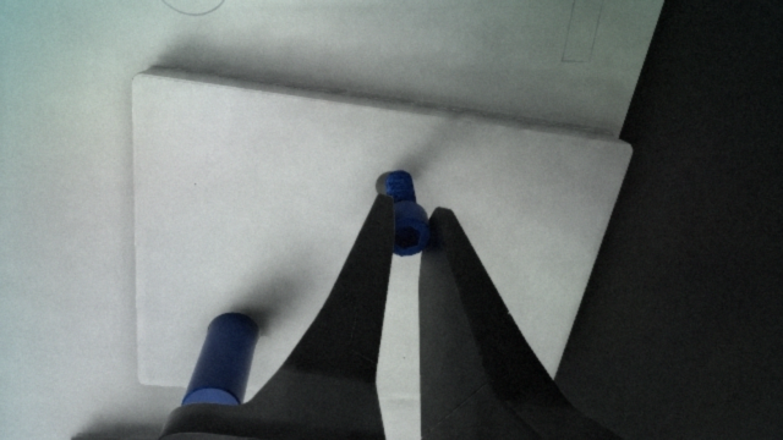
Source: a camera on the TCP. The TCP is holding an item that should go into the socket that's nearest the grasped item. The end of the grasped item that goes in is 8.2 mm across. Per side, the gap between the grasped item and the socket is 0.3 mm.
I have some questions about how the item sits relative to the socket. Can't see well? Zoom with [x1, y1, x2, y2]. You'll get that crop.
[340, 110, 470, 240]
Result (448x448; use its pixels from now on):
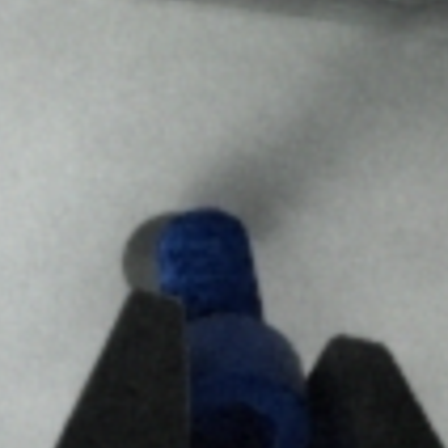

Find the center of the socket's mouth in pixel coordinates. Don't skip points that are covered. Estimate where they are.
[174, 261]

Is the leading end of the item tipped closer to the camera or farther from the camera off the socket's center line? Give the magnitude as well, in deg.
Closer, 11 deg

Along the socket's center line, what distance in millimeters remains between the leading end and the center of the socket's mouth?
2.0 mm

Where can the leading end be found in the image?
[202, 244]

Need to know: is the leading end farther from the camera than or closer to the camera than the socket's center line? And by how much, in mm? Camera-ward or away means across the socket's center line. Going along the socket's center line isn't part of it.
Closer, 1.3 mm

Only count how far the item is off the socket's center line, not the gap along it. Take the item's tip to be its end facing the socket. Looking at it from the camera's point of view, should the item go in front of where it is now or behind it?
behind

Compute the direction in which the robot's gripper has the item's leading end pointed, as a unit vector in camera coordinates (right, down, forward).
[-0.06, -0.57, 0.82]

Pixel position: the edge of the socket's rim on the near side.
[157, 216]

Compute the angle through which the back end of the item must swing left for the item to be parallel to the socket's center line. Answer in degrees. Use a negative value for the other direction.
-7

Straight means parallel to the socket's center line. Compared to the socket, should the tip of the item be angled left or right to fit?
Left.

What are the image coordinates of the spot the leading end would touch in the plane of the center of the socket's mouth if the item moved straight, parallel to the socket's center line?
[199, 237]

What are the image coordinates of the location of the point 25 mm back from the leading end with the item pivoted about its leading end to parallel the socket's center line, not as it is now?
[244, 351]
